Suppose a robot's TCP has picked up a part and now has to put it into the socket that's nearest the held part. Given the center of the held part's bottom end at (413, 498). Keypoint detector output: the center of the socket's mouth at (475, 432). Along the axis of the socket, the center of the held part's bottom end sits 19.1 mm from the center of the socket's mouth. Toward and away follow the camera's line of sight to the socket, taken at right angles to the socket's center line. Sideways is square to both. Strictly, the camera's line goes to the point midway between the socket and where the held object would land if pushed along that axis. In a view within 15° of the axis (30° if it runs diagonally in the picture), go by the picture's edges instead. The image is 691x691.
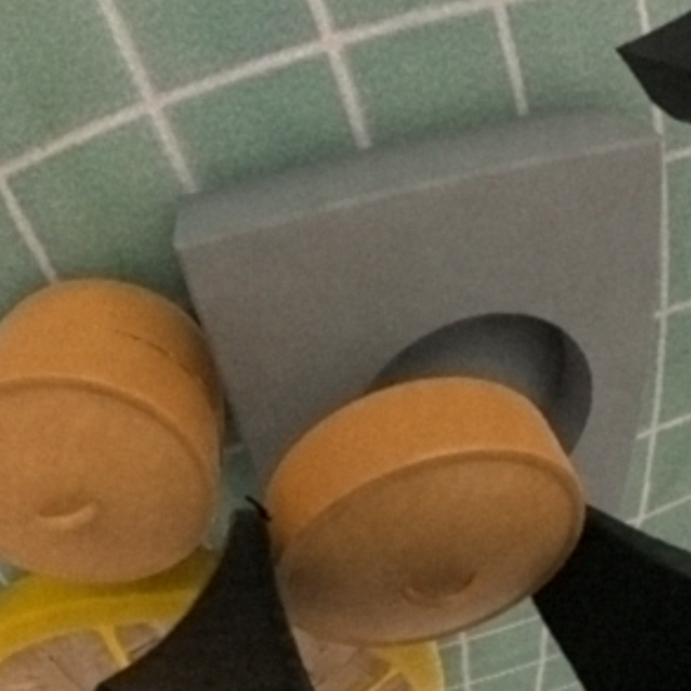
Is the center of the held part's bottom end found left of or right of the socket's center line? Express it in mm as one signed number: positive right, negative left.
-18
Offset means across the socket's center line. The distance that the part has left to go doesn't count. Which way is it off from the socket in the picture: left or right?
Left
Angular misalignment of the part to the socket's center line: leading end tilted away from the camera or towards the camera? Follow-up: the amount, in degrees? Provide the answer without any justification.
towards, 3°
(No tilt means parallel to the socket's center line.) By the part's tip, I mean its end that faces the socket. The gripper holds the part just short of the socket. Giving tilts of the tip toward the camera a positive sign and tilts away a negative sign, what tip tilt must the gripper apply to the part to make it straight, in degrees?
-3°
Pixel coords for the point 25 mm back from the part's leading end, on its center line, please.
(444, 600)
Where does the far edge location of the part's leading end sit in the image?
(447, 568)
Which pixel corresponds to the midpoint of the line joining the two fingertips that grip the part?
(405, 537)
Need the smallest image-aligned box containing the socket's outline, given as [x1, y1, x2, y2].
[345, 312, 592, 524]
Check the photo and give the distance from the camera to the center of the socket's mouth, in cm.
15.1 cm
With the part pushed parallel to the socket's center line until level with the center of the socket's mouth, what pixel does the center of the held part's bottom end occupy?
(393, 437)
